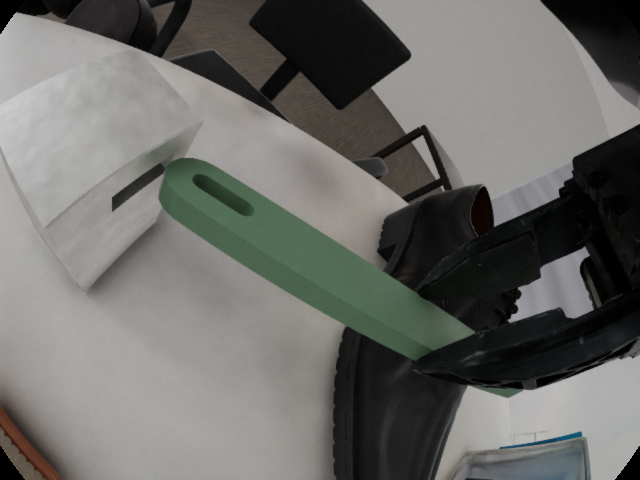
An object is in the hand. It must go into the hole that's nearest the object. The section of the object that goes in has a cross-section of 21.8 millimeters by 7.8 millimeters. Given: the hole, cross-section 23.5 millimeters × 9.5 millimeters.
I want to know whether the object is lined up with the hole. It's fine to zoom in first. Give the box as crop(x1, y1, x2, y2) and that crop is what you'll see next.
crop(30, 50, 390, 410)
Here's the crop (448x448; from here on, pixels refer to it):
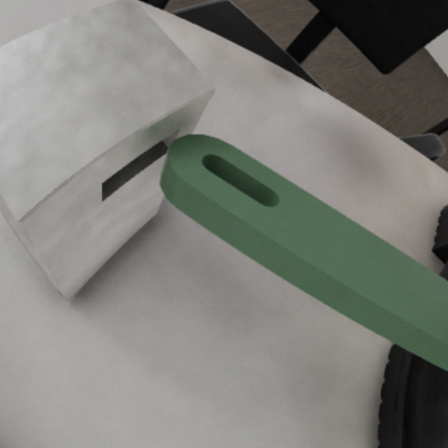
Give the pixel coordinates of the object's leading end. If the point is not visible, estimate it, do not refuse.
(171, 152)
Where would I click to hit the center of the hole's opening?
(140, 164)
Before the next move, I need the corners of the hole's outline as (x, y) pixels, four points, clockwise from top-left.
(102, 182), (180, 128), (170, 150), (101, 203)
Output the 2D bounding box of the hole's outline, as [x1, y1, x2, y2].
[101, 128, 180, 203]
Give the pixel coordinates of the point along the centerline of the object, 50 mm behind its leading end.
(351, 265)
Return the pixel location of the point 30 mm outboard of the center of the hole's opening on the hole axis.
(226, 257)
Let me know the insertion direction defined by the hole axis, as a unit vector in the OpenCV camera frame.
[-0.65, -0.70, -0.30]
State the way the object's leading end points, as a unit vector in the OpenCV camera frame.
[-0.81, -0.52, -0.26]
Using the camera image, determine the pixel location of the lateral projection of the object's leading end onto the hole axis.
(149, 174)
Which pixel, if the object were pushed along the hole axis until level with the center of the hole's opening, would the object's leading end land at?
(162, 141)
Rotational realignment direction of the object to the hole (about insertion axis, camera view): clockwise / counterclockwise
counterclockwise
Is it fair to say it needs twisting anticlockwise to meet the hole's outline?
Yes
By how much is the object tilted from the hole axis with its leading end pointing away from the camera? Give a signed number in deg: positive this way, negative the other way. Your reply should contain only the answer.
6
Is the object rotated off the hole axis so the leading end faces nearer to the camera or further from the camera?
further
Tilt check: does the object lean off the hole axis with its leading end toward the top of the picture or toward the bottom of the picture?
down
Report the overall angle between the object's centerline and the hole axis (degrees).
14°
